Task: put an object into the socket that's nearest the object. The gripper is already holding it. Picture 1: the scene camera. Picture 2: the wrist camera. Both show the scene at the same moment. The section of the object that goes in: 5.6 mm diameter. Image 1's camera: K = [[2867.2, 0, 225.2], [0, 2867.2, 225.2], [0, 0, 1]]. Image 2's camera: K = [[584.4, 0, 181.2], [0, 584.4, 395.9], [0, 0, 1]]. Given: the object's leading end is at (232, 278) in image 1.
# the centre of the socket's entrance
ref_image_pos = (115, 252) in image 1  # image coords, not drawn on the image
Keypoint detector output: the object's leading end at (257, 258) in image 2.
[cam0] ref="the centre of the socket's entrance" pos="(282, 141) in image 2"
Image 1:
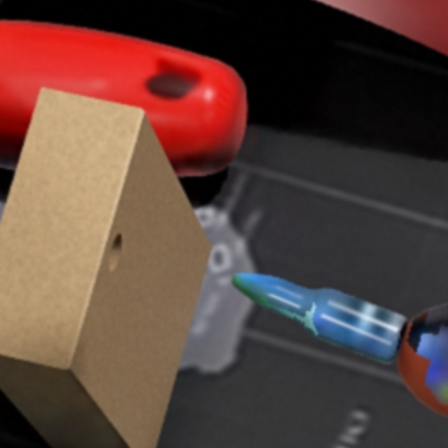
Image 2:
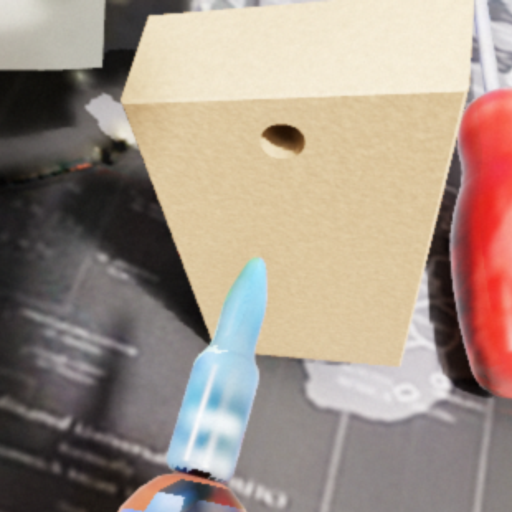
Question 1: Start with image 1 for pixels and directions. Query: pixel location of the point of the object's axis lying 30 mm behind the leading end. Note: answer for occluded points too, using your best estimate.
(407, 335)
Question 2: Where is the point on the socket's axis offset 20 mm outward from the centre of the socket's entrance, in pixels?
(231, 278)
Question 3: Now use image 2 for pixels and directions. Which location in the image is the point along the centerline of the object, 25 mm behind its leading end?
(216, 445)
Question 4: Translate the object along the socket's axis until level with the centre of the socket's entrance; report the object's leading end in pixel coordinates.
(281, 140)
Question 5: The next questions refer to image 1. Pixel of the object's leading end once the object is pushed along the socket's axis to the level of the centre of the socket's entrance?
(114, 252)
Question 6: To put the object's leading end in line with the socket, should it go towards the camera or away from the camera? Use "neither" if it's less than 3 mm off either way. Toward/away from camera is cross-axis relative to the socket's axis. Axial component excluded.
neither
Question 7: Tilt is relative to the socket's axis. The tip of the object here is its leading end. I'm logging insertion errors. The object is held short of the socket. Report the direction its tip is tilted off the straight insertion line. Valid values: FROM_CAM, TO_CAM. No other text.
TO_CAM
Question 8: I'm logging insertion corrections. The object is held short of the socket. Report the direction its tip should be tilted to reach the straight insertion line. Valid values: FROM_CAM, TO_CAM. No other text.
FROM_CAM
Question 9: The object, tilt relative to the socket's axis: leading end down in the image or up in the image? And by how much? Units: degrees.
up, 5.2 degrees
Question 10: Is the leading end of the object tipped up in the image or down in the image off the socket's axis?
up
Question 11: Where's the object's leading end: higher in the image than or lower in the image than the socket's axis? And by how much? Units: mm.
0.0 mm
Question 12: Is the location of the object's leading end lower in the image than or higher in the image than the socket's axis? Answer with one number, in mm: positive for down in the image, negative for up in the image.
0.0
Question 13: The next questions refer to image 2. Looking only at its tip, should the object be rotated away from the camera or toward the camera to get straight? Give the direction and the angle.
Away from the camera, 9.4°
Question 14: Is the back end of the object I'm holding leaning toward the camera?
No.
